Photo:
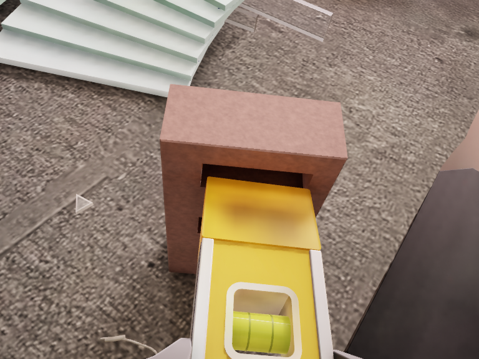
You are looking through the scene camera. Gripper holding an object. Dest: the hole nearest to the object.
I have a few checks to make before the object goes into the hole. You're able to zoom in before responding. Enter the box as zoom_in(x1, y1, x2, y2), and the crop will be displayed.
zoom_in(140, 109, 390, 359)
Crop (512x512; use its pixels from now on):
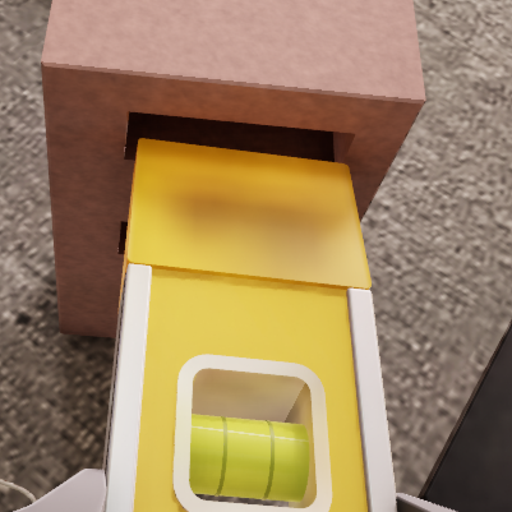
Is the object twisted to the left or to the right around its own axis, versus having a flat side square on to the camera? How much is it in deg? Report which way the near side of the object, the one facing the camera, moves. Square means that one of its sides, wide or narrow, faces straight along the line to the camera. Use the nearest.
Right, 11°
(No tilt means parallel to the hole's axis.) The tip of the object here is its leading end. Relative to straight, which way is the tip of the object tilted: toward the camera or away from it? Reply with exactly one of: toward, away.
away
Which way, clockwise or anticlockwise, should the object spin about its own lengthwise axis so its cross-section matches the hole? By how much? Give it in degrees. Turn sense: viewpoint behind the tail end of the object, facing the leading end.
Anticlockwise, 3°
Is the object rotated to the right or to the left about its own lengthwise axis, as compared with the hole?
Right
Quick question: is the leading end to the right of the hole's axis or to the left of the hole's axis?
Right
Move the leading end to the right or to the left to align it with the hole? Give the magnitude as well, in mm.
Left, 1 mm
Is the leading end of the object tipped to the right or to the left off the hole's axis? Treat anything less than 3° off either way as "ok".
ok
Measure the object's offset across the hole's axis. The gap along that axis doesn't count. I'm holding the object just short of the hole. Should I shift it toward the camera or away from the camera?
I should shift it toward the camera.
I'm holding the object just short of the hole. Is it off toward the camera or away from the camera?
It's off away from the camera.
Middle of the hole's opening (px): x=236, y=147
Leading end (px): x=240, y=164
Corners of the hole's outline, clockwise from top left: x=127, y=111, x=355, y=133, x=335, y=179, x=124, y=159
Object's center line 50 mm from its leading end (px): x=241, y=420
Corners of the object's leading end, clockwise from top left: x=138, y=136, x=348, y=162, x=336, y=190, x=134, y=165
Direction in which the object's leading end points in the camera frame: [0.02, -0.74, 0.67]
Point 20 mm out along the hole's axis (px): x=234, y=242
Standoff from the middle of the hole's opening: 3 mm
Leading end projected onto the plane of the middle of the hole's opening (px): x=240, y=151
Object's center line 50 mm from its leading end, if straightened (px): x=235, y=436
